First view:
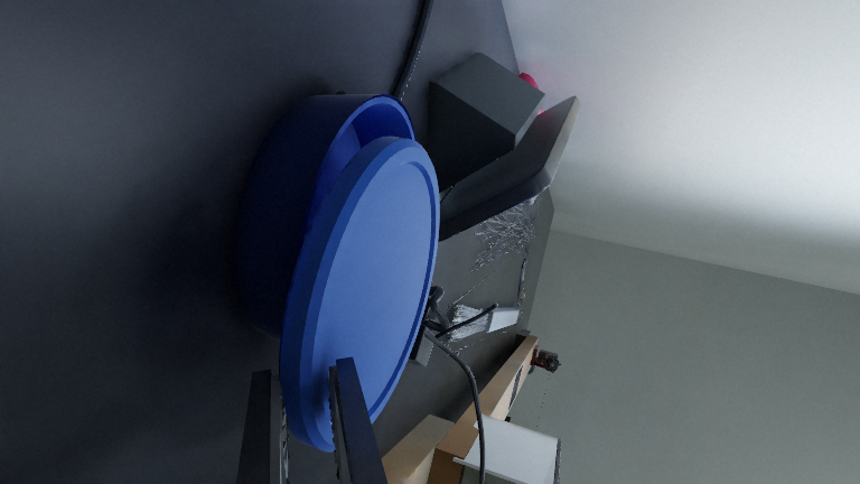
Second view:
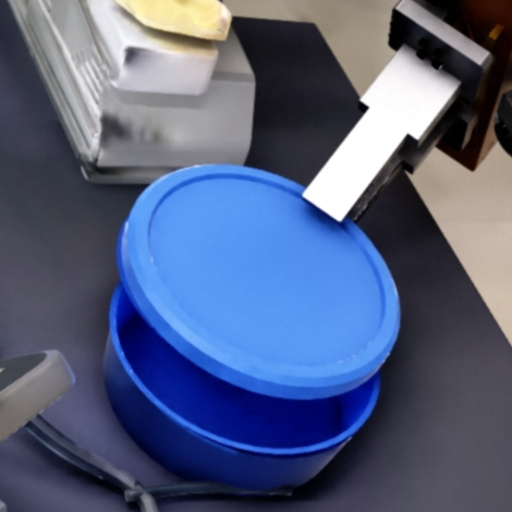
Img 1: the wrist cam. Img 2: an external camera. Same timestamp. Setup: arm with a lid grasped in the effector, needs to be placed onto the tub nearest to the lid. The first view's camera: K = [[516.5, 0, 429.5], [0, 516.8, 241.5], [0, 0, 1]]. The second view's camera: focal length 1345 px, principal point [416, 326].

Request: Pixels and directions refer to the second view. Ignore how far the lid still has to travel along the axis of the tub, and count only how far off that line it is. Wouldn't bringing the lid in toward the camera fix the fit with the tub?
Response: Yes
